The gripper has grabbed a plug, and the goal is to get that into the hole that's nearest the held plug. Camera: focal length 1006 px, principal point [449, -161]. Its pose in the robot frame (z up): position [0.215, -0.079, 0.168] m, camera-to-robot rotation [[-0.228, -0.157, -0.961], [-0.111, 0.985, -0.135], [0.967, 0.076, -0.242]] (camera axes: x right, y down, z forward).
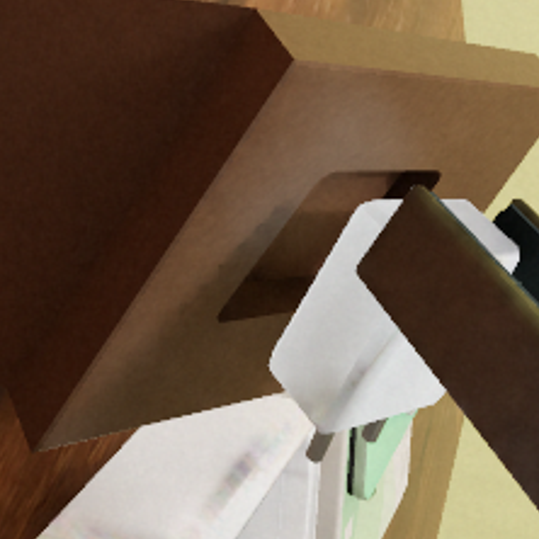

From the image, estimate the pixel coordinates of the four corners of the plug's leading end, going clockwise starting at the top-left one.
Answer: [352, 196], [464, 195], [386, 341], [262, 365]
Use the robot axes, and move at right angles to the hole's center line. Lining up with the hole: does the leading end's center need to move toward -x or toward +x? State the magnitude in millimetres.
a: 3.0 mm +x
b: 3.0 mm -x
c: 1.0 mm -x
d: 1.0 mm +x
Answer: b
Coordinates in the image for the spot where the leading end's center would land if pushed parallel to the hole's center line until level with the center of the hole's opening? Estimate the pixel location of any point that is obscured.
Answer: [339, 228]
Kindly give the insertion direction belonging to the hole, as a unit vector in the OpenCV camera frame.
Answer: [-0.59, -0.51, 0.62]
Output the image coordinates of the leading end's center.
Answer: [370, 274]
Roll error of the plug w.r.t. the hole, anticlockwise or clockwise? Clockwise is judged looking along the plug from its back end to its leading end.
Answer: Clockwise
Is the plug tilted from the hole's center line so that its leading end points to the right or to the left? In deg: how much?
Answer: Left, 8.2 degrees
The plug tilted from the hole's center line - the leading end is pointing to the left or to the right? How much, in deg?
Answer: Left, 8.2 degrees
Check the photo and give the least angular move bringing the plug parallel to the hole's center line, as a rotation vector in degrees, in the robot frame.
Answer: [-8, 2, 3]
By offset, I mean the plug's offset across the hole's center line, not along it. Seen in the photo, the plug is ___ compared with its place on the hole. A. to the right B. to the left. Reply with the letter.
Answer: A
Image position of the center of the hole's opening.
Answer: [335, 242]
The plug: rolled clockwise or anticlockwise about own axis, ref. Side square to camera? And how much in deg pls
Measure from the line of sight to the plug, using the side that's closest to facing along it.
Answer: Anticlockwise, 27.4 degrees
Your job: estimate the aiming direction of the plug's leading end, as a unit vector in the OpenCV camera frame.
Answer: [-0.68, -0.38, 0.62]
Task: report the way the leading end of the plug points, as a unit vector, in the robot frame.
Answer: [-0.38, -0.38, -0.84]
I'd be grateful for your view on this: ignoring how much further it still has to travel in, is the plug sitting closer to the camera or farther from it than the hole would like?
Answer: closer
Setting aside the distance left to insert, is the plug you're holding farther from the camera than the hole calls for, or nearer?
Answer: Nearer
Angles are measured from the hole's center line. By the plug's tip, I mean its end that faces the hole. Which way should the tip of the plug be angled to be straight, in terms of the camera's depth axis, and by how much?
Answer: Toward the camera, 4.0°
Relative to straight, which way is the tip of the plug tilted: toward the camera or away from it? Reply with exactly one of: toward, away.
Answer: away
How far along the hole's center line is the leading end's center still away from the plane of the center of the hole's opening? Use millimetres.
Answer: 14.3 mm
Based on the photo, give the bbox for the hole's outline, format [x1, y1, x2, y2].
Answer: [212, 170, 445, 324]
